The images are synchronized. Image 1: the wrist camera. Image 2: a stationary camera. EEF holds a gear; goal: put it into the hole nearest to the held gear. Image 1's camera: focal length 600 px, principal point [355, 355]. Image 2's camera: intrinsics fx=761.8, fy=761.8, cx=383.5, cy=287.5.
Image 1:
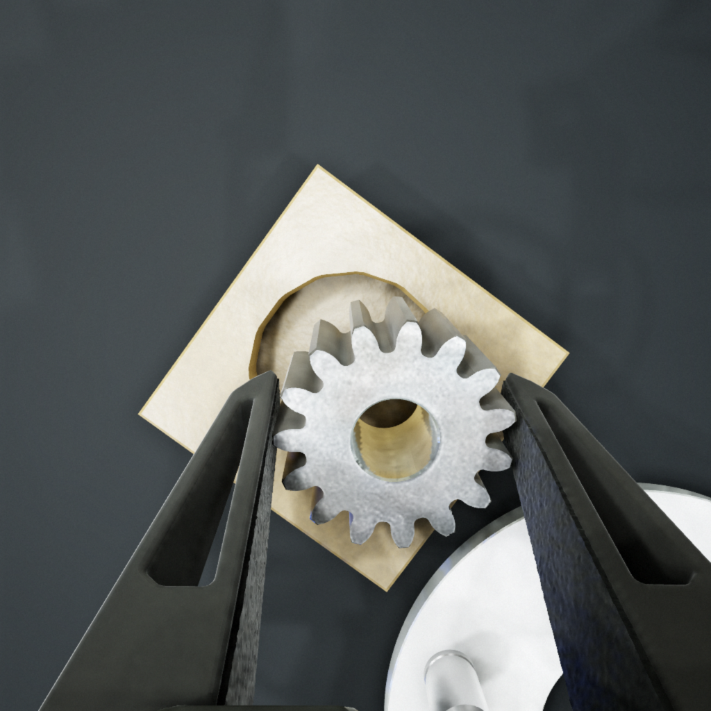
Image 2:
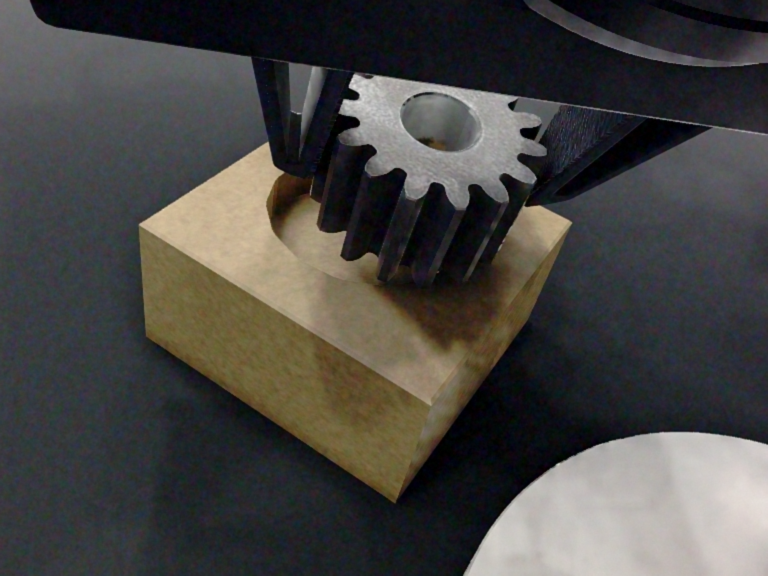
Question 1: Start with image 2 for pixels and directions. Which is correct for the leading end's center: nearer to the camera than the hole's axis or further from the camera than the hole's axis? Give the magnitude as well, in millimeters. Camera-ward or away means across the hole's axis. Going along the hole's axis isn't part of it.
2 mm nearer
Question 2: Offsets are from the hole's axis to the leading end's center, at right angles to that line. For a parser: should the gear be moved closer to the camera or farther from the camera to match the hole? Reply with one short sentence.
It should be moved farther from the camera.
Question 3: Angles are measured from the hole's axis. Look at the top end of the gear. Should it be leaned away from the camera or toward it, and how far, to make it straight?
Away from the camera, 10 degrees
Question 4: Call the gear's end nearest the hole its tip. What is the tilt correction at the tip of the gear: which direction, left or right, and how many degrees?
Right, 4°
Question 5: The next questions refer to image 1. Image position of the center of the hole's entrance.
[348, 372]
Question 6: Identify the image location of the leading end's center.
[384, 394]
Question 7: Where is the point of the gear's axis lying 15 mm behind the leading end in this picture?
[390, 419]
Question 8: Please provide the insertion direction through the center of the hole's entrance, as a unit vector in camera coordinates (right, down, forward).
[0.00, -0.07, 1.00]
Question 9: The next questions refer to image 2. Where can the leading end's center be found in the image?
[409, 207]
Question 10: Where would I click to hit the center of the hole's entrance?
[368, 213]
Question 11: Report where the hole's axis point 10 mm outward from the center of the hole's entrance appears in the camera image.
[375, 177]
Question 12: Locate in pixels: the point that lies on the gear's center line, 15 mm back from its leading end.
[426, 158]
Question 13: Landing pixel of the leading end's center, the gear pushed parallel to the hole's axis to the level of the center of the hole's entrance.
[403, 228]
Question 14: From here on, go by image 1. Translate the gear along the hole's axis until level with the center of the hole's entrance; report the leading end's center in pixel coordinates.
[383, 390]
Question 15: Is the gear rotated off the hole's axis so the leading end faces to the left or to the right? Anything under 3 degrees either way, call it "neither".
neither
